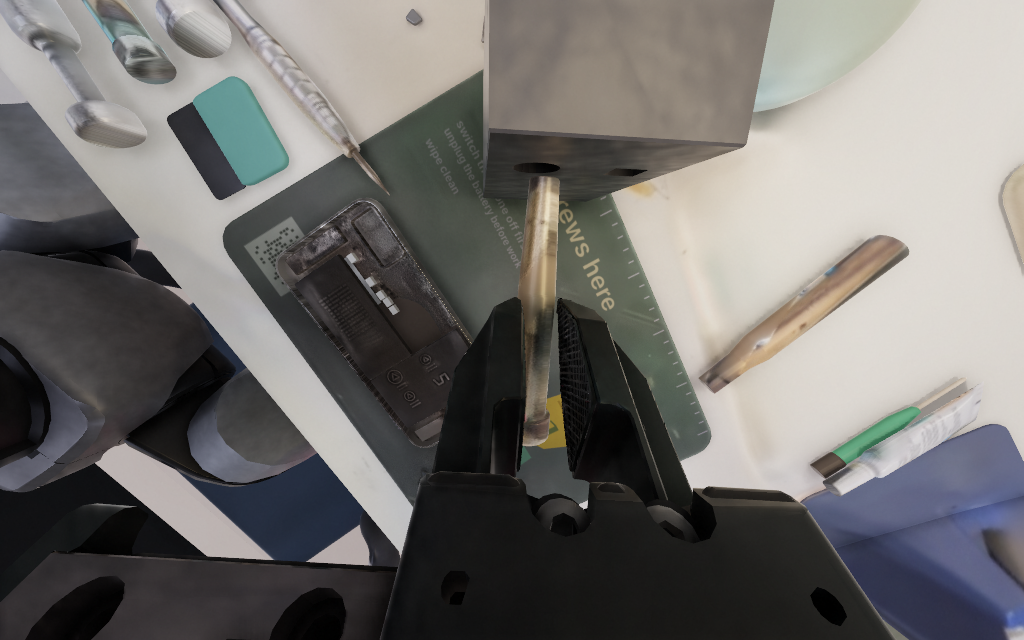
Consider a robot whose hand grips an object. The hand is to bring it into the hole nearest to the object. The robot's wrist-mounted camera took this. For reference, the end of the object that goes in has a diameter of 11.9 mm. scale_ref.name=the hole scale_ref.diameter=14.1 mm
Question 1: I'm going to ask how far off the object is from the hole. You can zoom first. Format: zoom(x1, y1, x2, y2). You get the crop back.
zoom(470, 120, 670, 320)
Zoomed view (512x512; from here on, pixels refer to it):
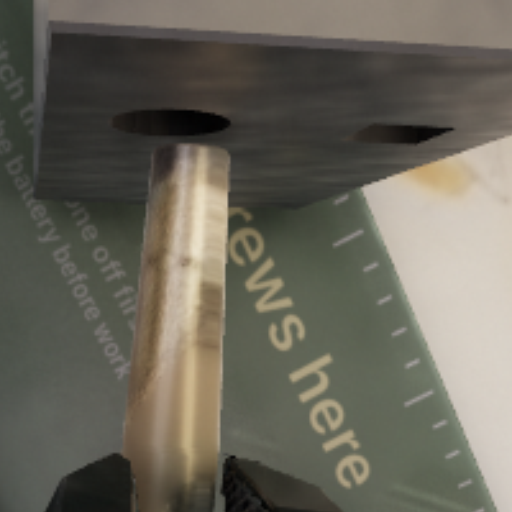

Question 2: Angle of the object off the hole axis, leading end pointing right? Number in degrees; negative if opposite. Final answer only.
1

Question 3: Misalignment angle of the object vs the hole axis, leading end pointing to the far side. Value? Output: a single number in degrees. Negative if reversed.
1

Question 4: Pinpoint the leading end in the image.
(191, 150)

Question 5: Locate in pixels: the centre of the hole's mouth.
(169, 123)

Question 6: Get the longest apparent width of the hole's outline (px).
122

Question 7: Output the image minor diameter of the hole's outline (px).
27

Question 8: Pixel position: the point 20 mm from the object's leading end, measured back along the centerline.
(178, 324)

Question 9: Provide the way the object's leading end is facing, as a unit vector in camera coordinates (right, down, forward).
[0.05, -0.97, -0.24]

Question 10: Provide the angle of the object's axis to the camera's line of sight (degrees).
79

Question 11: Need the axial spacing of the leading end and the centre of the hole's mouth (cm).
0.26

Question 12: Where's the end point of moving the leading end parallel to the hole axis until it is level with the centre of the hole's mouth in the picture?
(192, 126)

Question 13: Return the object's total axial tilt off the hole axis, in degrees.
2
